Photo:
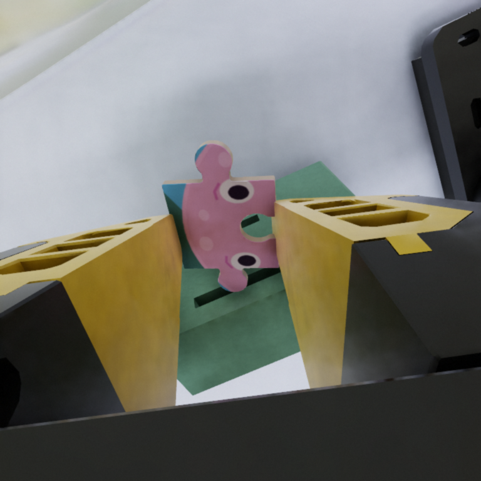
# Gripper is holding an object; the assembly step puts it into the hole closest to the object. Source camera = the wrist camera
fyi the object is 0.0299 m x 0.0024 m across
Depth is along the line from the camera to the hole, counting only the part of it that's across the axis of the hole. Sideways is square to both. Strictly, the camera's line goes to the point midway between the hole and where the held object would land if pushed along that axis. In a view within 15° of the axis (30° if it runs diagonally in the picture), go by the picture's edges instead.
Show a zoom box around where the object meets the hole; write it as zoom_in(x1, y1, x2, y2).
zoom_in(70, 120, 340, 390)
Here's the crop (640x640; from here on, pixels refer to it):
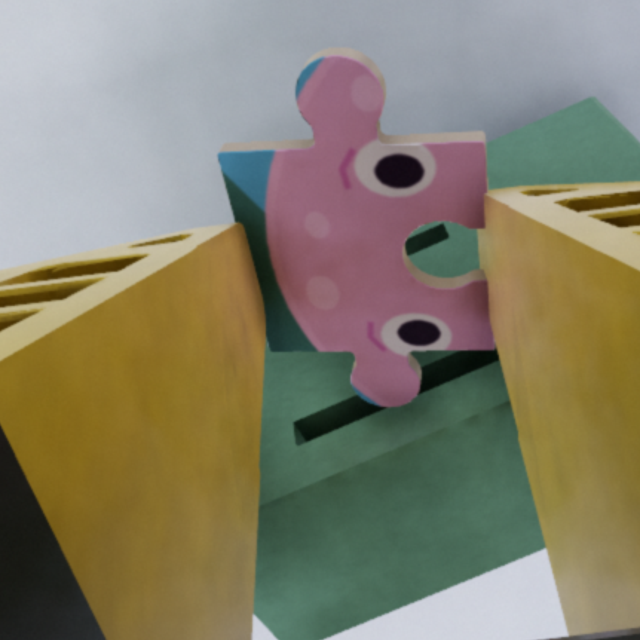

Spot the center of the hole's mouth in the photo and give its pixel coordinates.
(396, 390)

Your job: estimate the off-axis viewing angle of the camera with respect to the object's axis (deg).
45

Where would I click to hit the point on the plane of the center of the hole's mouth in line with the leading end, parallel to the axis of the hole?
(396, 413)

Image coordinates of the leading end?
(390, 402)

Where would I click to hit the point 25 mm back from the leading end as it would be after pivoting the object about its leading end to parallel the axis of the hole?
(315, 270)

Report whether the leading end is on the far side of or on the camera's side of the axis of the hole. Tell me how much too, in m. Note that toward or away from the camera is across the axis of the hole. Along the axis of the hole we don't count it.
0.0041 m to the camera's side

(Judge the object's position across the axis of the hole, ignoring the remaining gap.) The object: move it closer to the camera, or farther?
Farther

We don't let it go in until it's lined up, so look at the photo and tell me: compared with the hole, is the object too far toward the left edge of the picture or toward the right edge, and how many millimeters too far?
Toward the left edge, 1.6 mm

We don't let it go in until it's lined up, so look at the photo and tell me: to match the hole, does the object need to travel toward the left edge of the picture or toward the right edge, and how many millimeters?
Toward the right edge, 1.6 mm

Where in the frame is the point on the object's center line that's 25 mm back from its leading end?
(366, 255)

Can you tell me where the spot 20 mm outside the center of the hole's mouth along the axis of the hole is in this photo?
(341, 291)

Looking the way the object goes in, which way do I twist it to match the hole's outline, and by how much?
Counterclockwise, 17°

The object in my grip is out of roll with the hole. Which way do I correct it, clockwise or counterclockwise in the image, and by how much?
Counterclockwise, by 17°.

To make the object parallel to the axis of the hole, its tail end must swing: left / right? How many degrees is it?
14 degrees left

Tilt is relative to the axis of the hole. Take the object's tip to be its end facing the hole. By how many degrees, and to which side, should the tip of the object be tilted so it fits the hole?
14° to the right

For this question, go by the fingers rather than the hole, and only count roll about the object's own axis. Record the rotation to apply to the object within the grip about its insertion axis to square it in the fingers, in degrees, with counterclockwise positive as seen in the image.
+10°

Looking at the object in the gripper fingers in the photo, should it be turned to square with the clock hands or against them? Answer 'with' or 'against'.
against
